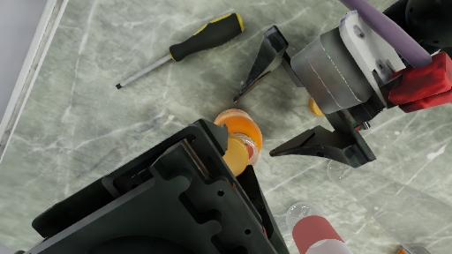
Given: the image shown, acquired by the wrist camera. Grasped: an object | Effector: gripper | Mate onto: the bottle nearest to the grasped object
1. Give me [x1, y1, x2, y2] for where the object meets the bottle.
[160, 80, 280, 200]
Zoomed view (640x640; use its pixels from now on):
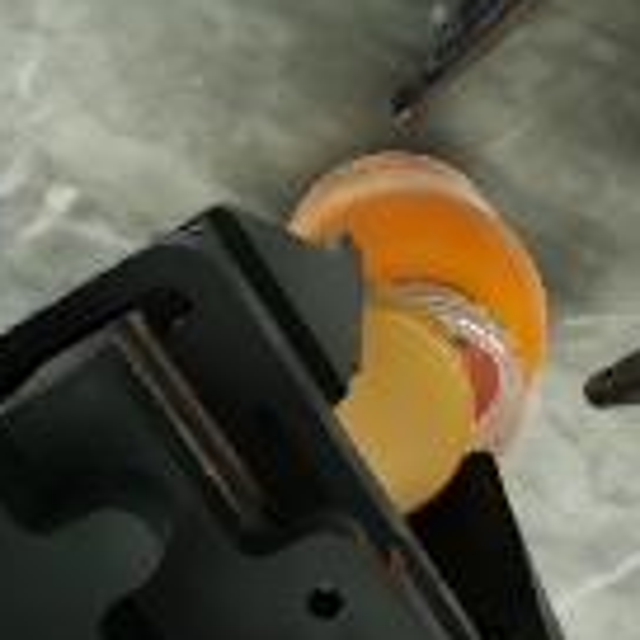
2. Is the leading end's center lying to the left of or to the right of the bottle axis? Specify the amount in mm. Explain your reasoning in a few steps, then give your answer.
Leading end at (349, 390), bottle at (427, 413)
Gap along the axis ≈ 4.6 mm
Pushed straight on, it lands at (349, 380)
Its miss has a component of 73.4 px to the left
Scale that way ≈ 5.57 px/mm
Offset = 73.4 / 5.57 = 13.2 mm
So: 13.2 mm left
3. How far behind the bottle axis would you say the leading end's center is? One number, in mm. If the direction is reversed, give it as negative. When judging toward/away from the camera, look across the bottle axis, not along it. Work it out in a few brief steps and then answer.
Leading end at (349, 390), bottle at (427, 413)
Gap along the axis ≈ 4.6 mm
Pushed straight on, it lands at (349, 380)
Its miss has a component of 42.9 px toward the viewer
Scale that way ≈ 5.2 px/mm
Offset = 42.9 / 5.2 = 8.2 mm
So: -8.2
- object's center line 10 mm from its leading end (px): (352, 411)
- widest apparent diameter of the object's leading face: 232 px
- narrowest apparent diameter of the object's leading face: 218 px
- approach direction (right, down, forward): [-0.01, -0.23, 0.97]
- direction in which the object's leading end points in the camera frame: [-0.05, -0.20, 0.98]
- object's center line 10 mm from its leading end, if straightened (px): (350, 413)
